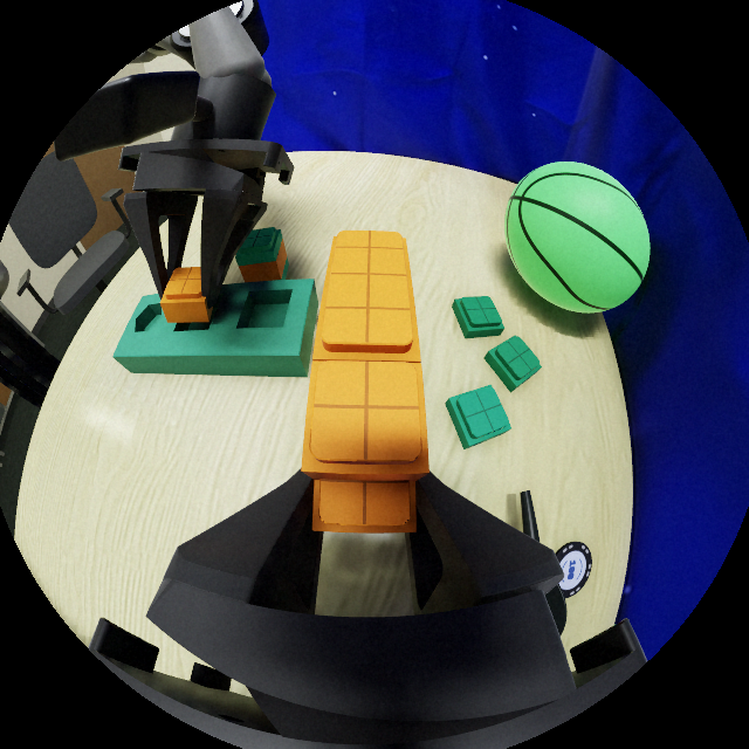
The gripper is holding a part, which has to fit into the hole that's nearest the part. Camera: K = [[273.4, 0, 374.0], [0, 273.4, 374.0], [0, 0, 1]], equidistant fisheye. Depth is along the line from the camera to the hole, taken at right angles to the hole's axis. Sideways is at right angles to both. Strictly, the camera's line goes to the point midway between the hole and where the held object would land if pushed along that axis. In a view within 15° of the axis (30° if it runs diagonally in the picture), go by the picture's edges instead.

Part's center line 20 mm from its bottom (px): [187, 283]
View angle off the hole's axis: 53°
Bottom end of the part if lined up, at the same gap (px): [193, 305]
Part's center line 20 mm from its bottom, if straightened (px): [180, 285]

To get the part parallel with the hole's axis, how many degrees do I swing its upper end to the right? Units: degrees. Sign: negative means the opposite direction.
-13

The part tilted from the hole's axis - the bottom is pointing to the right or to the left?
Left

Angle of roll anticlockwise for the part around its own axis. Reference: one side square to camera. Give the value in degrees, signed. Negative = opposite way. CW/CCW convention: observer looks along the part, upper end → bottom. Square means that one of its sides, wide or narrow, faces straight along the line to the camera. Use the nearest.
-25
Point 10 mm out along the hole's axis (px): [191, 302]
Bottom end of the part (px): [193, 305]

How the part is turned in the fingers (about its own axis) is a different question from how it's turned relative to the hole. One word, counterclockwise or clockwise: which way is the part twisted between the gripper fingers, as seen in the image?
counterclockwise
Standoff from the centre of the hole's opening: 0.75 cm

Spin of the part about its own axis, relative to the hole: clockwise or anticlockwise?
Anticlockwise

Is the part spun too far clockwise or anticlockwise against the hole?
anticlockwise
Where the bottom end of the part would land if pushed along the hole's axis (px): [197, 311]
